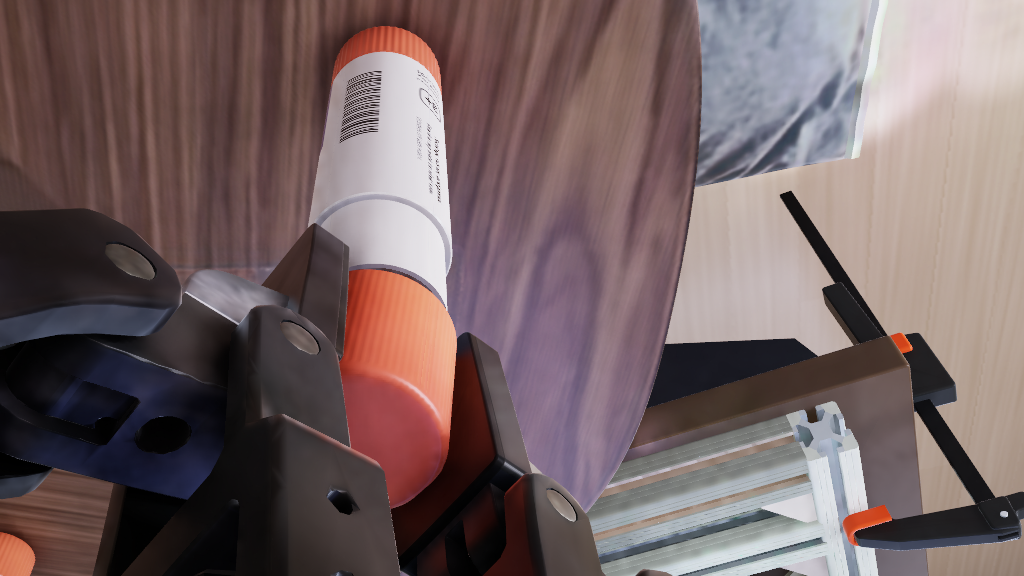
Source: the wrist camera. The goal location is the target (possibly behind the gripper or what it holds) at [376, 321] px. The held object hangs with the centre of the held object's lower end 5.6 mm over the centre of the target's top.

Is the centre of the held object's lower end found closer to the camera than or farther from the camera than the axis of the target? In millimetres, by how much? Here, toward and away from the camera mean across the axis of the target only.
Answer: 1 mm closer
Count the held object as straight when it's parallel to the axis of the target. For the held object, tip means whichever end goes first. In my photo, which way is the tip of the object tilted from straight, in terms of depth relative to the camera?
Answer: Away from the camera
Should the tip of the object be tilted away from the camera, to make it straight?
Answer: No
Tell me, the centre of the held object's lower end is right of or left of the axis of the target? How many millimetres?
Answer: 0 mm
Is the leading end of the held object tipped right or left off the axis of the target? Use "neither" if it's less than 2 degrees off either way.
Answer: right
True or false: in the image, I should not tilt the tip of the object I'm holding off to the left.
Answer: False
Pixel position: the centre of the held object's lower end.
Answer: (373, 341)
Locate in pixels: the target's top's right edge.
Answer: (448, 324)
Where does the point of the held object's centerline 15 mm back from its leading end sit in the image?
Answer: (361, 399)
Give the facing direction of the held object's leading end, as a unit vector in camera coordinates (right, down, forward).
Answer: [-0.02, -0.51, 0.86]
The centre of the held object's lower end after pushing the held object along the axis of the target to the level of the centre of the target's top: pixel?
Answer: (374, 318)
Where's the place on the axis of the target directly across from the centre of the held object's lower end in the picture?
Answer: (375, 343)
